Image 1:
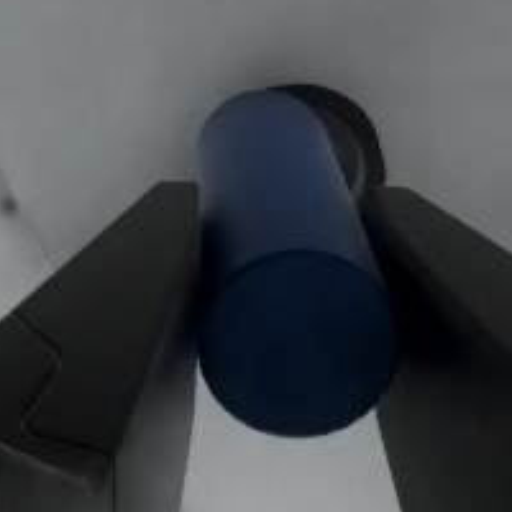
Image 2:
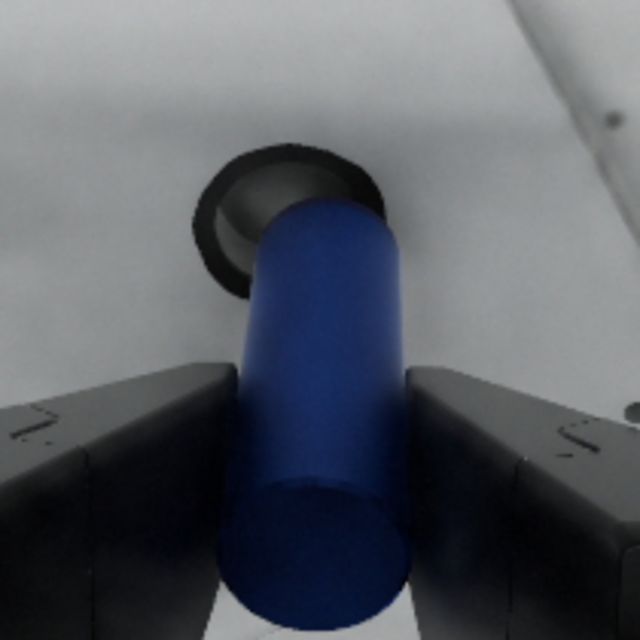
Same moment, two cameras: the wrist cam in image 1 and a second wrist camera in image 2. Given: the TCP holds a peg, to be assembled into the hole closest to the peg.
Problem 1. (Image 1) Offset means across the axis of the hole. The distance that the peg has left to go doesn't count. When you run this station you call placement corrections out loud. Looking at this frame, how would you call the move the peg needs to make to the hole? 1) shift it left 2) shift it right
2
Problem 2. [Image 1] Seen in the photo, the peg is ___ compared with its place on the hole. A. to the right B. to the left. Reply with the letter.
B
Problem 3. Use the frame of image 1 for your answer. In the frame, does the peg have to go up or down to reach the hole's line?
It has to go down in the frame.
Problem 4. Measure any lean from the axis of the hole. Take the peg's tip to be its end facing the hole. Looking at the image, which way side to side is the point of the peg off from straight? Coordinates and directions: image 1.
Left
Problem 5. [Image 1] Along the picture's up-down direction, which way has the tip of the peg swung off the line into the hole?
Upward
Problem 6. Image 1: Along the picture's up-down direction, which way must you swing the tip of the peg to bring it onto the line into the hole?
Downward
